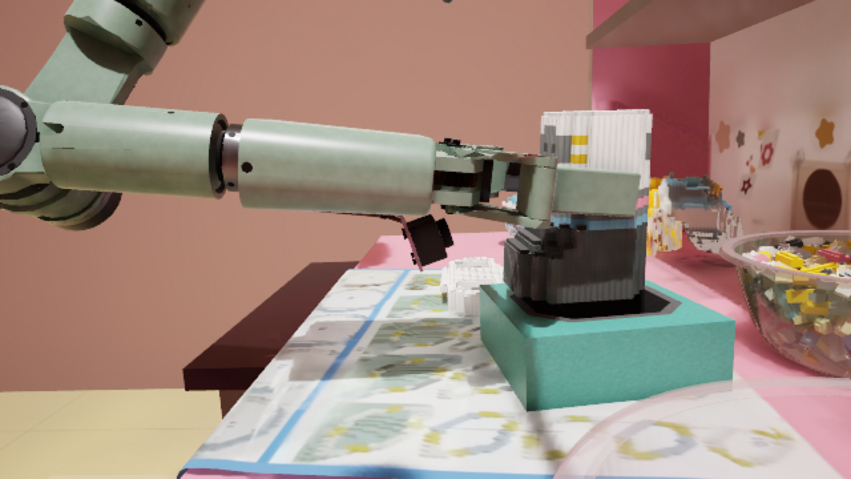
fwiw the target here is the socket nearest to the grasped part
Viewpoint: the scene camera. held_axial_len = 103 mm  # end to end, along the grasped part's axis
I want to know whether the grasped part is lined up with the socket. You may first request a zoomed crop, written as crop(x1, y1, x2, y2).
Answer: crop(410, 90, 770, 450)
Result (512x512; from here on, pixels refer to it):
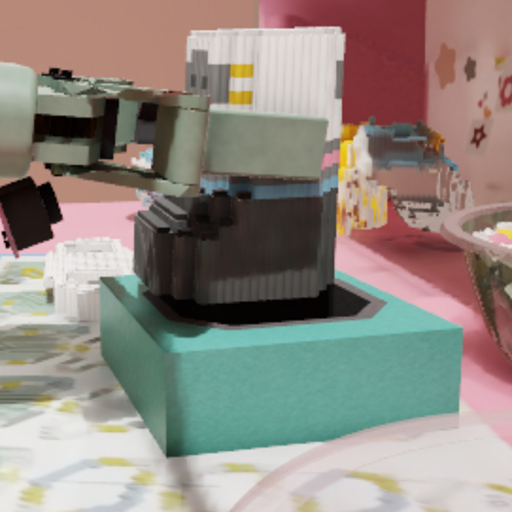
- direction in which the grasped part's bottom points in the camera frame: [0.02, 0.97, 0.22]
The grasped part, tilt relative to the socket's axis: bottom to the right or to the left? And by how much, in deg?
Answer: left, 2 deg
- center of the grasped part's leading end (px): (229, 276)
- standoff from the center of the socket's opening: 7 mm
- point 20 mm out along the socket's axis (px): (259, 251)
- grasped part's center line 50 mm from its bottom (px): (233, 161)
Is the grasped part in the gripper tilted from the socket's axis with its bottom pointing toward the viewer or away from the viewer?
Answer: away
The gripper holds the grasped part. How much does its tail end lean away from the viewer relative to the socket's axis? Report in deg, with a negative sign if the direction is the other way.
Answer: -3
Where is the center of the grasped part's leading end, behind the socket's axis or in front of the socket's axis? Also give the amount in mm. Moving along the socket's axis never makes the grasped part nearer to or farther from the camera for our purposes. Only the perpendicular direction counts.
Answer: Hard to tell from this view: probably between 3 mm behind and 16 mm behind. A closer look or another angle would help.
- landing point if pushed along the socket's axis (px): (229, 293)
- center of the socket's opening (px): (259, 297)
